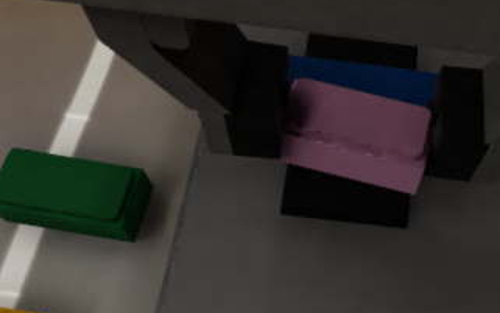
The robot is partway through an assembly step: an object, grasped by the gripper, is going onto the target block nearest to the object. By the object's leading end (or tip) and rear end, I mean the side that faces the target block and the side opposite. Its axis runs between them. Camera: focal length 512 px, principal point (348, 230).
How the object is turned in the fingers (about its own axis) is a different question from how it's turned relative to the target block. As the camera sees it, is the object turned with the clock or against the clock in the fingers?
with
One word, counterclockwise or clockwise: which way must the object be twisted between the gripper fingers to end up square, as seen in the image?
counterclockwise
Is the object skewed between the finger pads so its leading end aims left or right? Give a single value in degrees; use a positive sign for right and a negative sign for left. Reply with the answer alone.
0
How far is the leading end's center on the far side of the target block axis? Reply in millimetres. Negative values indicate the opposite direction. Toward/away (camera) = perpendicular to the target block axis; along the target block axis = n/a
-21.4
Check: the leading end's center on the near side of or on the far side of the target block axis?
Near side
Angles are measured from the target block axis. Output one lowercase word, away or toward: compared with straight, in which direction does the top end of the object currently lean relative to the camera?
away
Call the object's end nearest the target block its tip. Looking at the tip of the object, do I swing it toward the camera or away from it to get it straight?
Away
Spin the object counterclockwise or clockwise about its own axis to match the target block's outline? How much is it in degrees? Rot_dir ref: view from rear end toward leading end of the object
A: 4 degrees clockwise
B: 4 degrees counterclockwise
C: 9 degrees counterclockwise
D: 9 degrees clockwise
C
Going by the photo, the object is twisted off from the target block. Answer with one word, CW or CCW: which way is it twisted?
CW
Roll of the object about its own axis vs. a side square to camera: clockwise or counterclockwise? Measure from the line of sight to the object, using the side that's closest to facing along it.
Clockwise
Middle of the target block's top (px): (359, 84)
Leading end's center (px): (352, 149)
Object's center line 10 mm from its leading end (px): (357, 120)
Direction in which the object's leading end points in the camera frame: [-0.09, 0.49, 0.87]
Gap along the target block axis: 4.0 mm
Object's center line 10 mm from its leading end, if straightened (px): (356, 124)
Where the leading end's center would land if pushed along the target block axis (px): (351, 158)
